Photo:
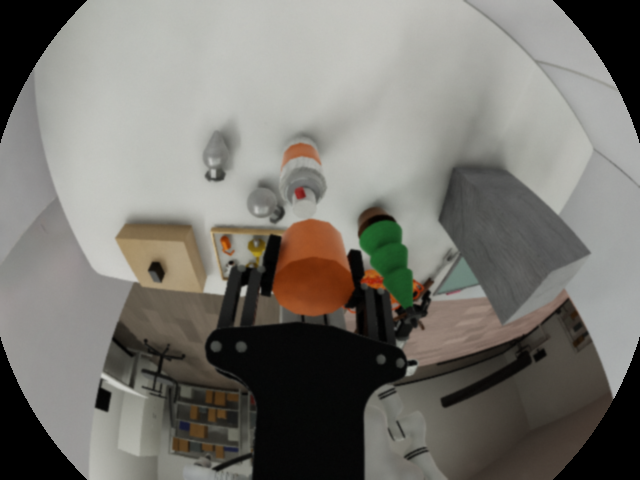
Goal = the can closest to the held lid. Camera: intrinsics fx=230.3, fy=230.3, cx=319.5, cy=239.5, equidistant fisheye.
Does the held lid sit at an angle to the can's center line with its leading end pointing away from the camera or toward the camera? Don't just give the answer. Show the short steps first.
Leading end at [311, 247]
30 mm back along its center line: [312, 277]
If it were straight, that would be at [315, 284]
The difference has a component of 6.0 px toward the camera
At about 1.08 px/mm, that's 6.0 / 1.08 = 5.6 mm
Its tail end leans asin(5.6 / 30) = 11° that way, so its leading end points away from the camera
Final answer: away

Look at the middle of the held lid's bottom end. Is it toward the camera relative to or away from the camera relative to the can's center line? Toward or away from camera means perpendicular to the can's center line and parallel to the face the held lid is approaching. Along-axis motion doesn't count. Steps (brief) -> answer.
Leading end at [311, 247], can at [304, 209]
Gap along the axis ≈ 38.5 mm
Pushed straight on, it lands at [308, 213]
Its miss has a component of 4.4 px away from the camera
Scale that way ≈ 1.05 px/mm
Offset = 4.4 / 1.05 = 4.2 mm
Final answer: away

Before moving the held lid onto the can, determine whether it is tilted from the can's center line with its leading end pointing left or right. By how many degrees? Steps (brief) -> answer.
Leading end at [311, 247]
30 mm back along its center line: [312, 277]
If it were straight, that would be at [315, 284]
The difference has a component of 1.9 px left
At about 1.78 px/mm, that's 1.9 / 1.78 = 1.1 mm
Its tail end leans asin(1.1 / 30) = 2° that way, so its leading end points right
Final answer: right, 2 degrees
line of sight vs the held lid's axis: 34 degrees
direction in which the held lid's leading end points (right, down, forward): [-0.05, -0.52, 0.85]
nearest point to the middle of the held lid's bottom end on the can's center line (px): [307, 243]
